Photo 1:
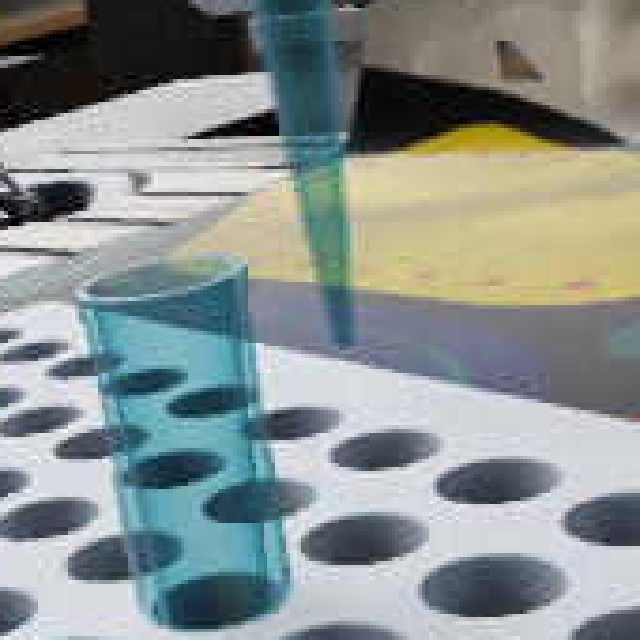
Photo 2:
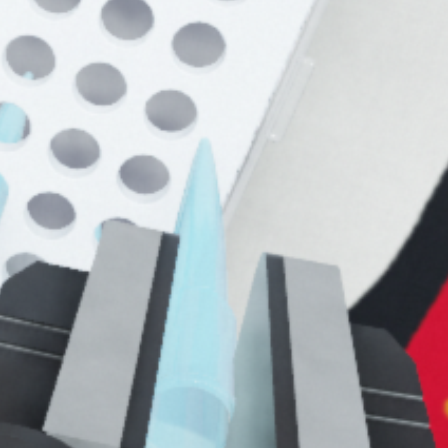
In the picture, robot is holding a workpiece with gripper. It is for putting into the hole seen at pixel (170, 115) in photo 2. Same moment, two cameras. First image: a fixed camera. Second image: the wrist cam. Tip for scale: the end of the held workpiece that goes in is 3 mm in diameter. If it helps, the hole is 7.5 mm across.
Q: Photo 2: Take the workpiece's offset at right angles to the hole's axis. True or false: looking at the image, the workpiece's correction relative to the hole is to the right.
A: False

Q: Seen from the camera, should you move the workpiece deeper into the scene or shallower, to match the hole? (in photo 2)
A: Shallower

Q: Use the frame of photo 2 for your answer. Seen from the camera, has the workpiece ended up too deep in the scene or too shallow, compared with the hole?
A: Too deep
